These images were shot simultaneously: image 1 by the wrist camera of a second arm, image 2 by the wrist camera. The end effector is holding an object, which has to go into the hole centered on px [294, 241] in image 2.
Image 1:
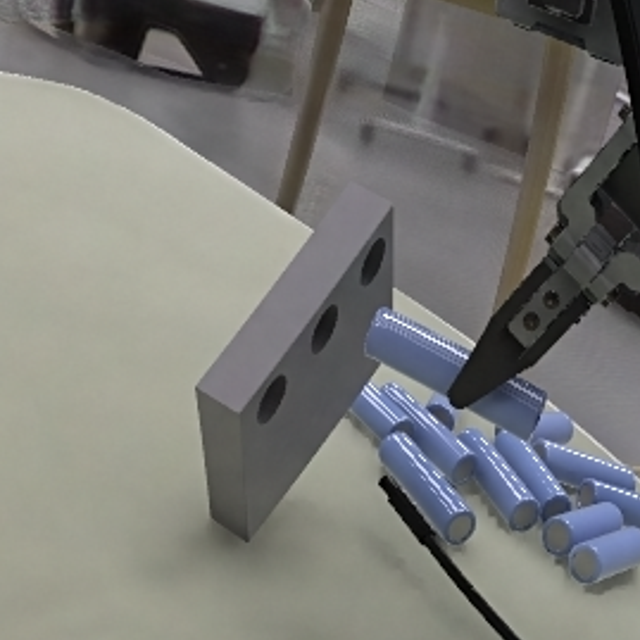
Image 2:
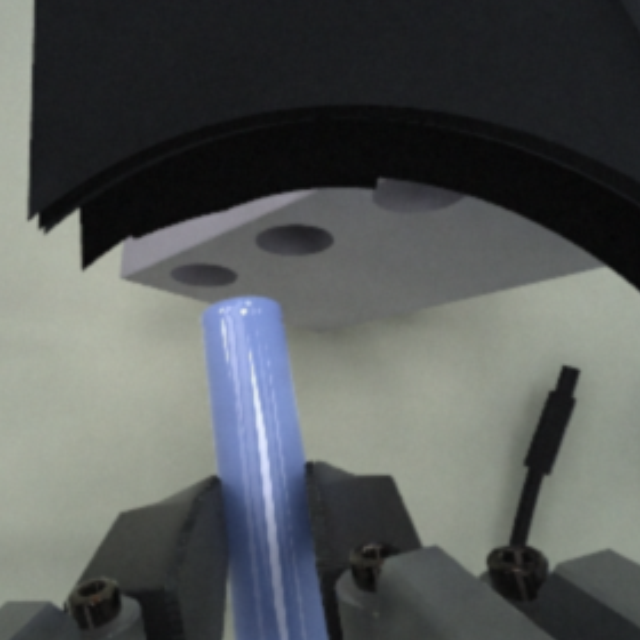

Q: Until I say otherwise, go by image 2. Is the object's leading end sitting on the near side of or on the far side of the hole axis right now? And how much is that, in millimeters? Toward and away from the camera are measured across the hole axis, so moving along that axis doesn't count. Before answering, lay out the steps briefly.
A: Image 2: leading end at [240, 309], hole at [294, 241]
Image 1: leading end at [372, 329], hole at [324, 329]
Let g be the gap along the axis, d the offset away from image 2's camera, and s the offset to the right in image 2
s ≈ -12.4 mm
In image 2 it looks 14.9 mm out along the axis: 0.92 g + 0.39 d + 0.02 s = 14.9
In image 1 it looks -8.4 mm across the axis (down is positive): 0.98 d - 0.2 s = -8.4
Solving: g = 21.2 mm, d = -11.1 mm
Answer: Near side, 11.1 mm
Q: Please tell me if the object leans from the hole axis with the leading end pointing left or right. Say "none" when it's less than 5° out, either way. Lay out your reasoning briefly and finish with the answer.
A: Leading end at [240, 309]
50 mm back along its center line: [273, 558]
If it were straight, that would be at [233, 559]
The difference has a component of 40.3 px right
At about 5.26 px/mm, that's 40.3 / 5.26 = 7.7 mm
Its rear end leans asin(7.7 / 50) = 9° that way, so its leading end points left
Answer: Left
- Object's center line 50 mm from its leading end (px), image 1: [500, 397]
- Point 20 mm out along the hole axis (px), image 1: [370, 356]
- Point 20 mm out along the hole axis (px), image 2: [294, 319]
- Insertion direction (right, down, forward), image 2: [0.03, -0.93, 0.36]
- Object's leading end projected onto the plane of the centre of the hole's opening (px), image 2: [242, 221]
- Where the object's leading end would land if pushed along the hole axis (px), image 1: [322, 300]
